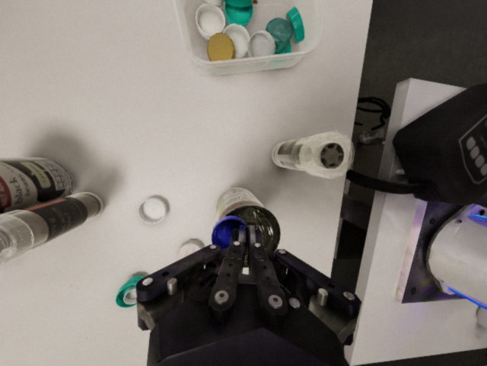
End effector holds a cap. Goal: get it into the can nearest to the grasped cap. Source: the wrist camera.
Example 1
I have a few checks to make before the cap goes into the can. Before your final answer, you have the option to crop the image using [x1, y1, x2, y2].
[140, 160, 320, 340]
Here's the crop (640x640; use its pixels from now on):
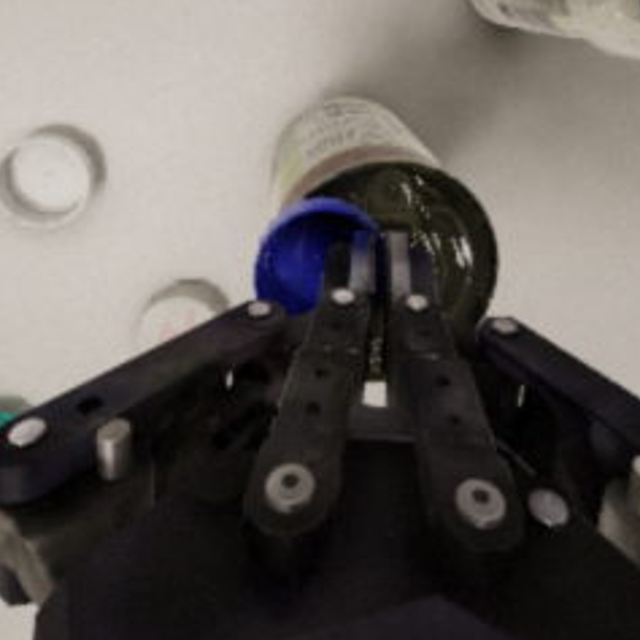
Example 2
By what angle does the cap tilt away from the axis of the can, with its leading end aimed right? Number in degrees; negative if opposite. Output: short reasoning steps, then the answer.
Leading end at [320, 256]
10 mm back along its center line: [323, 271]
If it were straight, that would be at [323, 271]
The difference has a component of 0.2 px right
At about 3.49 px/mm, that's 0.2 / 3.49 = 0.1 mm
Its back end leans asin(0.1 / 10) = 1° that way, so its leading end points left
Answer: -1
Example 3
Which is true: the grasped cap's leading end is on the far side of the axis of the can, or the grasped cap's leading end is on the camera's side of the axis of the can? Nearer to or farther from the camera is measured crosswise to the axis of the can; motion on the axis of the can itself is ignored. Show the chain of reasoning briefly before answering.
Leading end at [320, 256], can at [386, 274]
Gap along the axis ≈ 1.6 mm
Pushed straight in, it lands at [319, 254]
Its miss has a component of 40.4 px towards the camera
Scale that way ≈ 2.97 px/mm
Offset = 40.4 / 2.97 = 13.6 mm
Answer: Camera's side
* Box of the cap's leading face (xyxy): [255, 195, 381, 315]
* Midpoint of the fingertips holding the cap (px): [378, 260]
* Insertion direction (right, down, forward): [-0.16, -0.16, 0.98]
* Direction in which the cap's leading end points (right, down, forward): [-0.16, -0.16, 0.97]
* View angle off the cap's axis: 26°
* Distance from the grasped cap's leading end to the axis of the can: 22.5 mm
